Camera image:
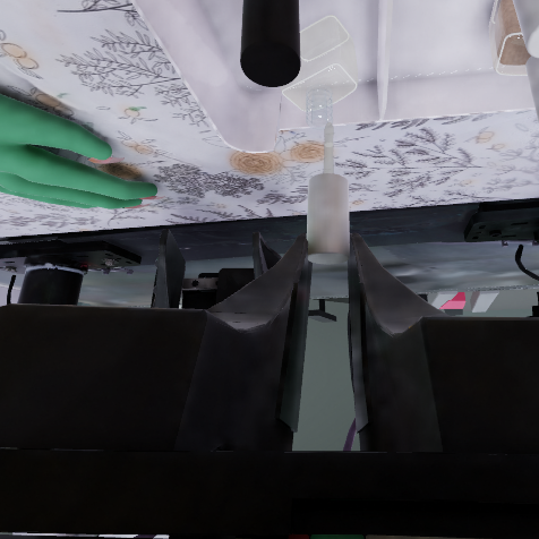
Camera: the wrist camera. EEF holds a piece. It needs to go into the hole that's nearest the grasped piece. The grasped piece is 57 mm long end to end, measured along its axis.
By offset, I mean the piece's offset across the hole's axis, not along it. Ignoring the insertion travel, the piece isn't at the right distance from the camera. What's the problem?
It's too close to the camera.
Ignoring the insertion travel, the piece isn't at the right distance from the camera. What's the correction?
Move it farther from the camera.
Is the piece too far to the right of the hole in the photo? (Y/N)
Y
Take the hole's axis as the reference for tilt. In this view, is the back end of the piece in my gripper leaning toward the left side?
Yes
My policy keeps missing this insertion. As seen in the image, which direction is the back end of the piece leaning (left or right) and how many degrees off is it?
Left, 2 degrees
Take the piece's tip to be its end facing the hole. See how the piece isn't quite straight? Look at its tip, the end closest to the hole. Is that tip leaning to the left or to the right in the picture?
Right
